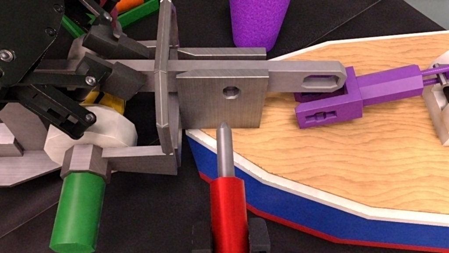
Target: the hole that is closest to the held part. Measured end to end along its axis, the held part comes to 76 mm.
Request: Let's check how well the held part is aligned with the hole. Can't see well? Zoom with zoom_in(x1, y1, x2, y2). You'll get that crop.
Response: zoom_in(140, 30, 290, 180)
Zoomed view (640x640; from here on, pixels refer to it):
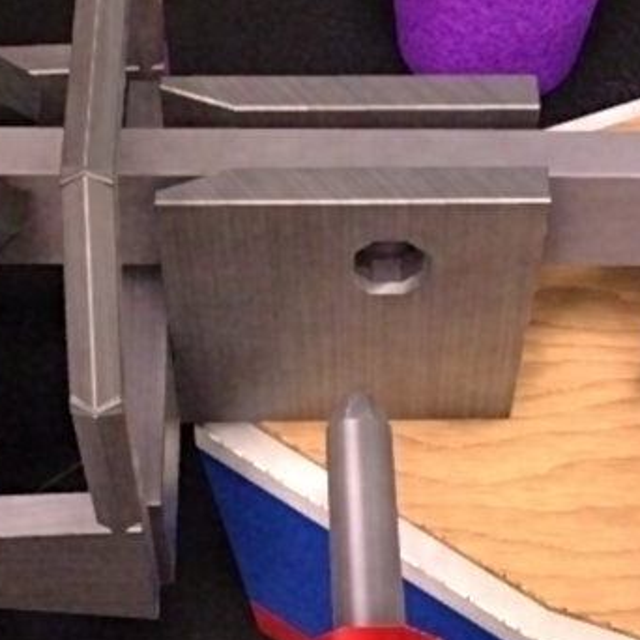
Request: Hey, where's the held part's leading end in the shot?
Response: (356, 399)
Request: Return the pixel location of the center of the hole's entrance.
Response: (389, 267)
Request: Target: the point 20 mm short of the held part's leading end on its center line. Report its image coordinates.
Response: (364, 546)
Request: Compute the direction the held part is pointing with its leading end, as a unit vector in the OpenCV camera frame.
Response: [-0.05, -0.86, 0.51]
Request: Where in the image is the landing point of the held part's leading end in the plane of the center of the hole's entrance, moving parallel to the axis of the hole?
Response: (352, 254)
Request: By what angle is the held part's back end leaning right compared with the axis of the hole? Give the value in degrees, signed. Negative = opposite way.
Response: 1
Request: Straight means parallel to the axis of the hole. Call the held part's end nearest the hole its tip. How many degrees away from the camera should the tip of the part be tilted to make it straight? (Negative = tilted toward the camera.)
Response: 2°
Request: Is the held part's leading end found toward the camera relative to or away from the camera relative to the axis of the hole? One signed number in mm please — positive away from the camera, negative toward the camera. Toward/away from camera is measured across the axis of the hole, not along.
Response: -3.1
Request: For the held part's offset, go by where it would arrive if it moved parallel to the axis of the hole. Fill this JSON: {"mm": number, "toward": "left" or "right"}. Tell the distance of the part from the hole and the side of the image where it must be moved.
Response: {"mm": 4.8, "toward": "right"}
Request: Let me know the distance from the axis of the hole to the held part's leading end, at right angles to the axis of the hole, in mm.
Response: 5.7
